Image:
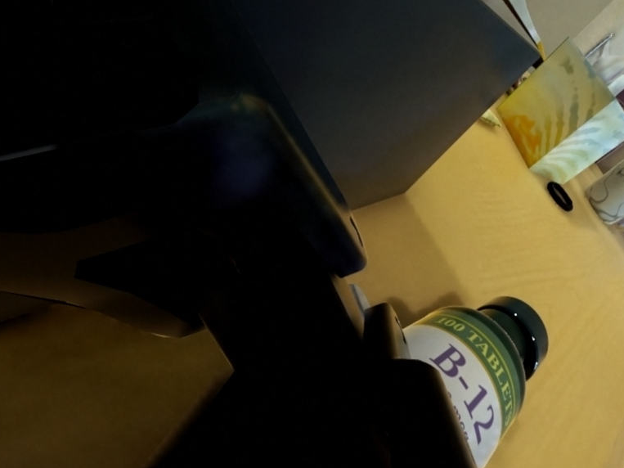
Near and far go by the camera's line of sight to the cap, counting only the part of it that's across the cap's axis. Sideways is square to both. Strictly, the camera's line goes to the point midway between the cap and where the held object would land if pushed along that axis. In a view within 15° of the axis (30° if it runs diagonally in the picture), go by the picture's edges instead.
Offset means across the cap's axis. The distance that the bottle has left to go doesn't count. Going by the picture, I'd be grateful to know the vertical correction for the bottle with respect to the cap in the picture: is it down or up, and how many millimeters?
Down, 2.5 mm

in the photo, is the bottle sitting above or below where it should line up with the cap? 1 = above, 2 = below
1

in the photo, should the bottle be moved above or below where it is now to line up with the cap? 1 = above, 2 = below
2
